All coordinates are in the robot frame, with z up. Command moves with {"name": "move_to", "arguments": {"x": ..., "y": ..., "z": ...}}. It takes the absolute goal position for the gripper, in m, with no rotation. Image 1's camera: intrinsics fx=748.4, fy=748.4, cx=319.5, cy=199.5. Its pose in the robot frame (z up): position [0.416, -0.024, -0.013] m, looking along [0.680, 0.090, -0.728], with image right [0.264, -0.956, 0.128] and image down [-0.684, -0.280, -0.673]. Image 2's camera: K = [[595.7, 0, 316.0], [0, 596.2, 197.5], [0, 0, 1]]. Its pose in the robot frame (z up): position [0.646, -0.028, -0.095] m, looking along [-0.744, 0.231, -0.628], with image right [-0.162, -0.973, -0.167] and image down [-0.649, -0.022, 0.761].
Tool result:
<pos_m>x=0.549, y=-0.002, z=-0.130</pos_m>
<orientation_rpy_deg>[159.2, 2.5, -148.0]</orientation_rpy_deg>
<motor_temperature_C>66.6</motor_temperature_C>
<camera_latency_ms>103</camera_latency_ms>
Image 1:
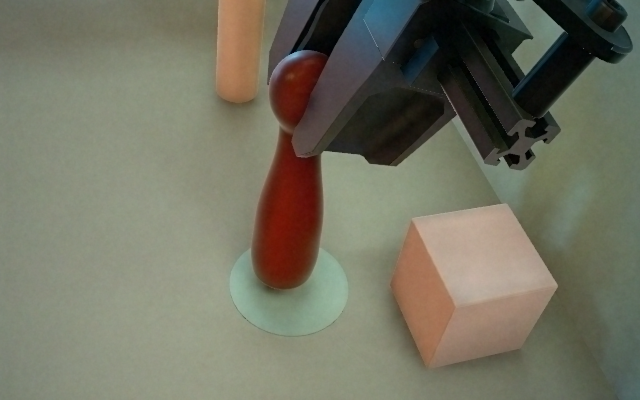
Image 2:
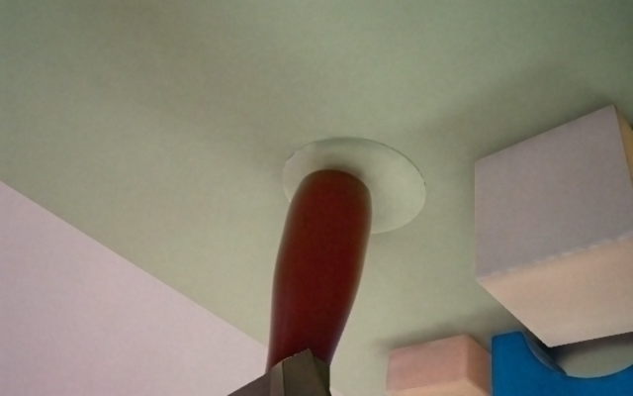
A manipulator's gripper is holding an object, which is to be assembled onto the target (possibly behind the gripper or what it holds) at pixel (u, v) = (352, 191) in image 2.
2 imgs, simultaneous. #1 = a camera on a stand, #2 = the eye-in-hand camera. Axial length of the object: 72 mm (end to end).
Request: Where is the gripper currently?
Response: x=0.549, y=-0.002, z=-0.130

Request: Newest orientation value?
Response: [159.2, 2.5, -148.0]

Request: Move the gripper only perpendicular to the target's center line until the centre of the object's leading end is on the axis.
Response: {"name": "move_to", "arguments": {"x": 0.546, "y": -0.005, "z": -0.130}}
